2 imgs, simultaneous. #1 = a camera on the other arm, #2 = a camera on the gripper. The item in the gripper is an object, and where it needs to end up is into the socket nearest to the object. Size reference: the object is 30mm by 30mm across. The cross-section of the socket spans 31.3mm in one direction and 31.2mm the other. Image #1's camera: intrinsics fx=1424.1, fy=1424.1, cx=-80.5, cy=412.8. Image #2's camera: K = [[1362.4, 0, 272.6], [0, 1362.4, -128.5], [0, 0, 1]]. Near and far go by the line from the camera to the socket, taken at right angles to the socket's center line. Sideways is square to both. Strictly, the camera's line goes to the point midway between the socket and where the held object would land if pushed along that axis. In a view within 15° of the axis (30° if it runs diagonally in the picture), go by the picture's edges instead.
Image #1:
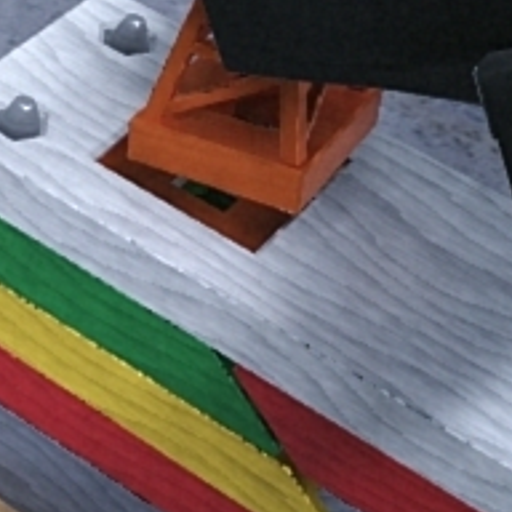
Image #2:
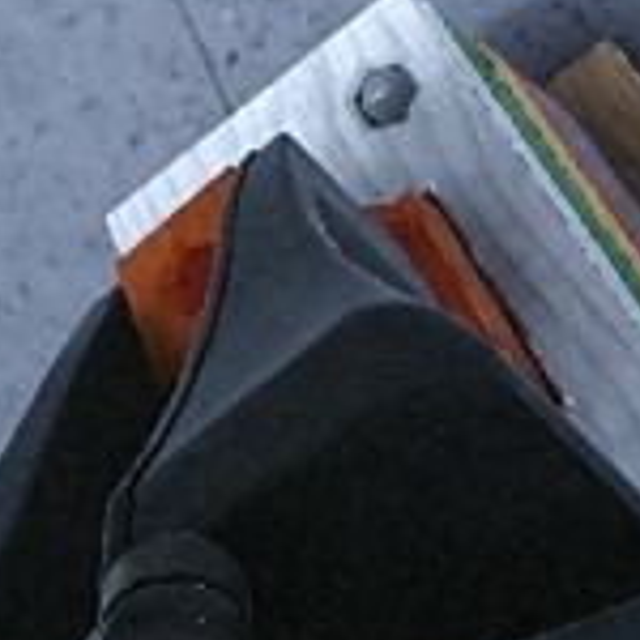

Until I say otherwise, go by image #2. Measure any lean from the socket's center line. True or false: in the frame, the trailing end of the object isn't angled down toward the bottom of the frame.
True
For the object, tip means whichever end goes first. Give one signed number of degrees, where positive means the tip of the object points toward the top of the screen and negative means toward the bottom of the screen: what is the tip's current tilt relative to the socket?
-7
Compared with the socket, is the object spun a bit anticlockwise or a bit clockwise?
anticlockwise
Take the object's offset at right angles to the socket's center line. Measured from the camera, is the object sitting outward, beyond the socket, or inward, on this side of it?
Inward
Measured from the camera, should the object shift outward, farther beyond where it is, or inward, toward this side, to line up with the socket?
Outward
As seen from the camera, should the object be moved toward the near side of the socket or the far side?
far
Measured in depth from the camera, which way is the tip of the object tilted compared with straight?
Toward the camera
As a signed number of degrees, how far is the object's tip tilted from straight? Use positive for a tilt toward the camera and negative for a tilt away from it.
+9°
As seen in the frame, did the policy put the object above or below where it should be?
Below
